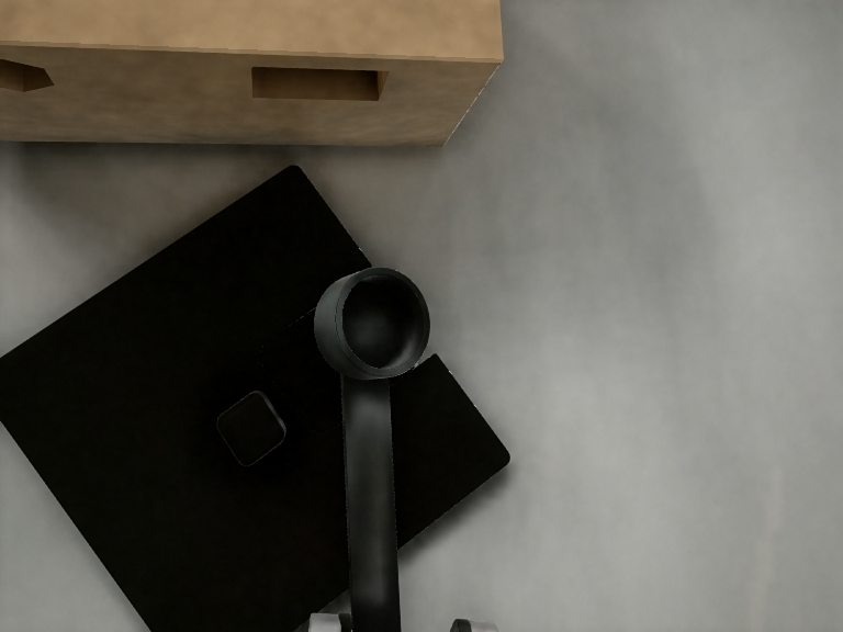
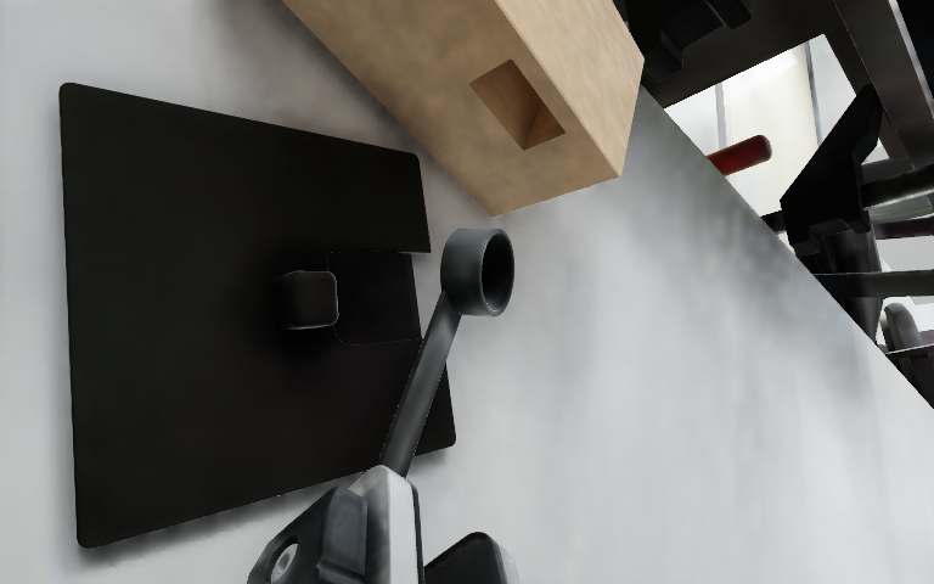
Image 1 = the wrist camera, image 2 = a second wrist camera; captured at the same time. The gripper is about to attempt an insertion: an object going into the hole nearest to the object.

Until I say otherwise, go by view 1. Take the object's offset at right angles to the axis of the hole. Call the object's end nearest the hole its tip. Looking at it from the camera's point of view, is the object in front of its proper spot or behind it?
behind
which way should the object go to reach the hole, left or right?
left
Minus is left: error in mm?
7.4 mm
